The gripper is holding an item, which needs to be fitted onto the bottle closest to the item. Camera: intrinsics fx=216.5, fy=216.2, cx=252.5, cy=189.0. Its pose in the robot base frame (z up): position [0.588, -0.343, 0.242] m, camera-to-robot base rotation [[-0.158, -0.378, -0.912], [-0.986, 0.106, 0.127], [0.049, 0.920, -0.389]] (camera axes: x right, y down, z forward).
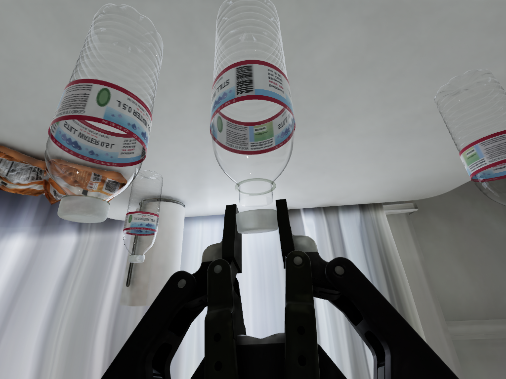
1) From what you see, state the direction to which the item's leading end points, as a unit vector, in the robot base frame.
[0.12, 0.02, -0.99]
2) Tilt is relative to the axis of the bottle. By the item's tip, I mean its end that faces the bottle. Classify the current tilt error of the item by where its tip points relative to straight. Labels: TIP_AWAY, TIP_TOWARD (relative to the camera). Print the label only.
TIP_TOWARD
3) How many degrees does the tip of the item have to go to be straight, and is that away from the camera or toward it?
6°, away from the camera
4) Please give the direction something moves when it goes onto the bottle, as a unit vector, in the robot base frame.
[0.00, 0.00, -1.00]
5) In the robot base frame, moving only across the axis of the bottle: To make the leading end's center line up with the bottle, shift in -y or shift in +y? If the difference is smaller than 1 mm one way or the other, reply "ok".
ok
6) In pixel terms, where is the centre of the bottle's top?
(256, 202)
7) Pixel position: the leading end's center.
(256, 213)
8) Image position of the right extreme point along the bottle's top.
(273, 201)
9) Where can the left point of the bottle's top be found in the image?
(239, 203)
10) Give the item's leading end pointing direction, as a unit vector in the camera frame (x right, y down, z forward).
[-0.09, -0.95, 0.28]
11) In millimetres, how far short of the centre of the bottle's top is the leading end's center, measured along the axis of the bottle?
7 mm
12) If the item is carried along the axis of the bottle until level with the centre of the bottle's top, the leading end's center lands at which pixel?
(256, 203)
